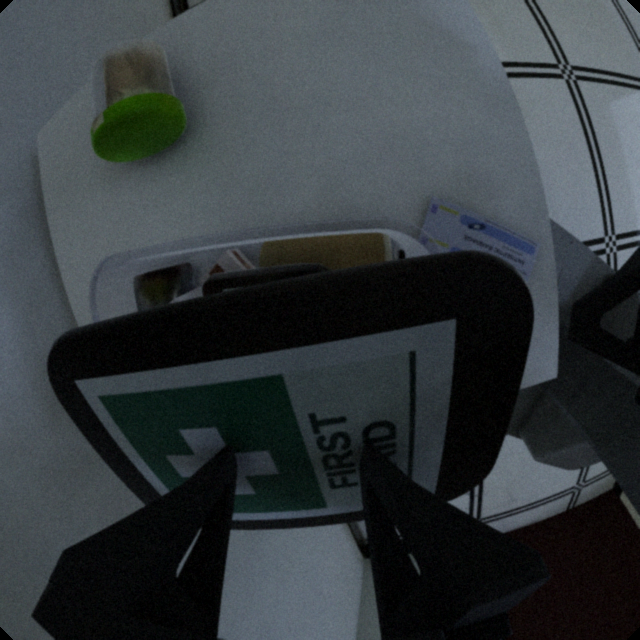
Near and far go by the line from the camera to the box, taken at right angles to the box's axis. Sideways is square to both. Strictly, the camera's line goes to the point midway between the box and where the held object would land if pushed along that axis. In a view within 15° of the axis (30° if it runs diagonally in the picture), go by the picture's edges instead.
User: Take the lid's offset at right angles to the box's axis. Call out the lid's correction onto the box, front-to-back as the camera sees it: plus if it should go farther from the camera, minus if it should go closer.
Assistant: -1.3 mm
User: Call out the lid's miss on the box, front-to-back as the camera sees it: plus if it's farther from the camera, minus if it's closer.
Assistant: +1.3 mm
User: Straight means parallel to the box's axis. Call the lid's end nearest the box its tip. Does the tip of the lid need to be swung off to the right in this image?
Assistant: Yes.
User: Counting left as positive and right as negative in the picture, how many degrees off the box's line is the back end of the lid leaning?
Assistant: -13°
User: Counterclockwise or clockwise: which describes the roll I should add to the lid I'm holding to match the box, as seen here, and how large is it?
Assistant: Clockwise, 5°.
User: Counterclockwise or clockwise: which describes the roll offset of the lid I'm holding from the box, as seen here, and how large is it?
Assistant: Counterclockwise, 5°.
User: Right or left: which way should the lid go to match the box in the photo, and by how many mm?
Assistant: Left, 30.6 mm
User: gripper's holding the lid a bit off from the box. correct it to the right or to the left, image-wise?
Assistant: to the left
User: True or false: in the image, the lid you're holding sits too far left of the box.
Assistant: False
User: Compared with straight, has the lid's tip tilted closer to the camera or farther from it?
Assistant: Closer to the camera.
